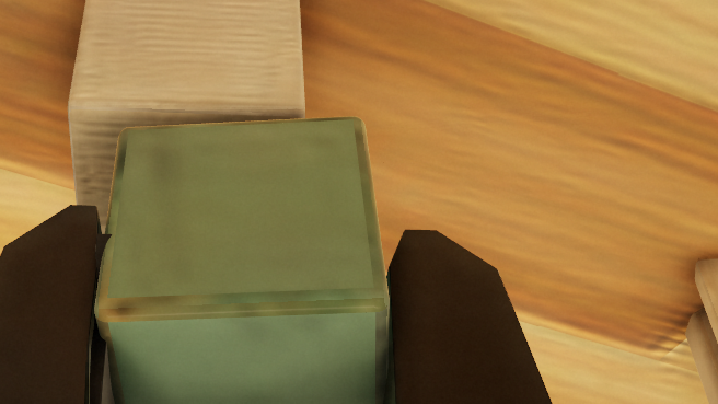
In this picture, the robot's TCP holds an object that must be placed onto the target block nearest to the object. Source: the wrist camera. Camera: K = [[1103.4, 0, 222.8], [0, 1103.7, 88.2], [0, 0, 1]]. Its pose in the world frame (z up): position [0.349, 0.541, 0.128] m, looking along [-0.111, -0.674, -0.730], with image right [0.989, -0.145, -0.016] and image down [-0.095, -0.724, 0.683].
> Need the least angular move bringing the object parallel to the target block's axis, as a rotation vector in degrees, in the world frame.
[6, -1, 0]

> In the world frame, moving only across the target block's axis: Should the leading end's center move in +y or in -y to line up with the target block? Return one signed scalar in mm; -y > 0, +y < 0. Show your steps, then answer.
Move right ≈ -8.2 mm, along [0.99, -0.17, 0.00]
Move away from the camera ≈ 6.5 mm, along [-0.17, -0.99, 0.00]
y: -8.2 × -0.17 + 6.5 × -0.99 = -5.0 mm
So: 5.0

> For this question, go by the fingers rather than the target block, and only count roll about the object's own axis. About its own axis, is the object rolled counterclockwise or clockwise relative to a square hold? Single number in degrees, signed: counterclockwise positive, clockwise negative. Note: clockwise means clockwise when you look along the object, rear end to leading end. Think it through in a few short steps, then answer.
Across its leading end, its midline runs from (133, 214) to (365, 204)
Square in the fingers, that would run from (132, 206) to (364, 212)
So it's rolled about 6° counterclockwise
So: 6

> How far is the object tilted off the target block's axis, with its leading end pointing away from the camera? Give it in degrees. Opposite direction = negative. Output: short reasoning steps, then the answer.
If it were straight, the object would be seen about 49° from end-on
It's seen about 43° from end-on
Its rear end leans 49 - 43 = 6° towards the camera, so its leading end points away from the camera
So: 6

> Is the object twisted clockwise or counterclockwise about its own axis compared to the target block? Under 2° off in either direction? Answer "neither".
counterclockwise

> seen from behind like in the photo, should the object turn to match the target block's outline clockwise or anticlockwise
clockwise

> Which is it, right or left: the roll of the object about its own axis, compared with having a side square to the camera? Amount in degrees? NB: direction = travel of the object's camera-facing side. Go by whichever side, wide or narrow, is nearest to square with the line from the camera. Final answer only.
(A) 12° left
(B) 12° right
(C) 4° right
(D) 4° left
D

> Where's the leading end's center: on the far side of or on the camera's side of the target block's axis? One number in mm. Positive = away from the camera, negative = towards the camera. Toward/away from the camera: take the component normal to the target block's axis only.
-6.5

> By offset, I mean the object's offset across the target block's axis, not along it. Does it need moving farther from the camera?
Yes.

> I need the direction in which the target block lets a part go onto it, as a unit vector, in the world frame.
[0.00, 0.00, -1.00]
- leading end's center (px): (248, 209)
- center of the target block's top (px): (185, 190)
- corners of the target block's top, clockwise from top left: (64, 107), (307, 115), (290, 261), (78, 255)
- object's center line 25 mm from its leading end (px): (248, 371)
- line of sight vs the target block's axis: 48°
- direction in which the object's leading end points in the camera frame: [0.02, -0.61, 0.80]
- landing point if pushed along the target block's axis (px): (248, 158)
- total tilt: 6°
